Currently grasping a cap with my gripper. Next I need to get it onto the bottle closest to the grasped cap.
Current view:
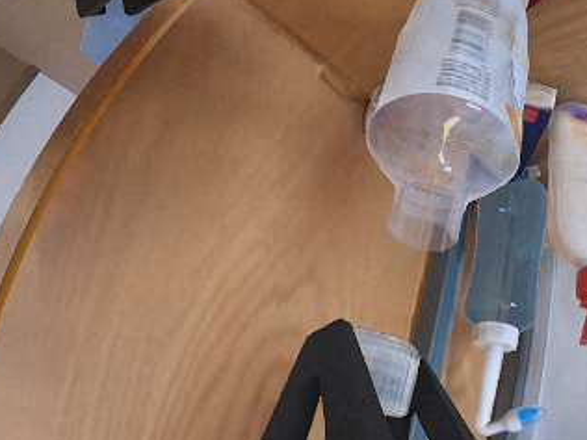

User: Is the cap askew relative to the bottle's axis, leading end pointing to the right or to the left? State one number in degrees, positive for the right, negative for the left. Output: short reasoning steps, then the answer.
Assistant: Leading end at (371, 340)
10 mm back along its center line: (362, 374)
If it were straight, that would be at (362, 374)
The difference has a component of 0.7 px to the right
At about 3.6 px/mm, that's 0.7 / 3.6 = 0.2 mm
Its tail end leans asin(0.2 / 10) = 1° that way, so its leading end points to the left
Answer: -1
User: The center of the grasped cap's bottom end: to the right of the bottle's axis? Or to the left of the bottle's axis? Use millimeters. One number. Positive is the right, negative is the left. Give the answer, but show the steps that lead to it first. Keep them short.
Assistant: Leading end at (371, 340), bottle at (421, 234)
Gap along the axis ≈ 39.8 mm
Pushed straight on, it lands at (402, 220)
Its miss has a component of 21.9 px to the left
Scale that way ≈ 3.08 px/mm
Offset = 21.9 / 3.08 = 7.1 mm
Answer: -7.1
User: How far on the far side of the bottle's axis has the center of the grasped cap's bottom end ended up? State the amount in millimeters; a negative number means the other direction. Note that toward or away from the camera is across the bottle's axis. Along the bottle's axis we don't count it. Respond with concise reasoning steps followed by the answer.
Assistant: Leading end at (371, 340), bottle at (421, 234)
Gap along the axis ≈ 39.8 mm
Pushed straight on, it lands at (402, 220)
Its miss has a component of 9.1 px nearer to the camera
Scale that way ≈ 1.47 px/mm
Offset = 9.1 / 1.47 = 6.2 mm
Answer: -6.2
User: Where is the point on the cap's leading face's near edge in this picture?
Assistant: (372, 328)
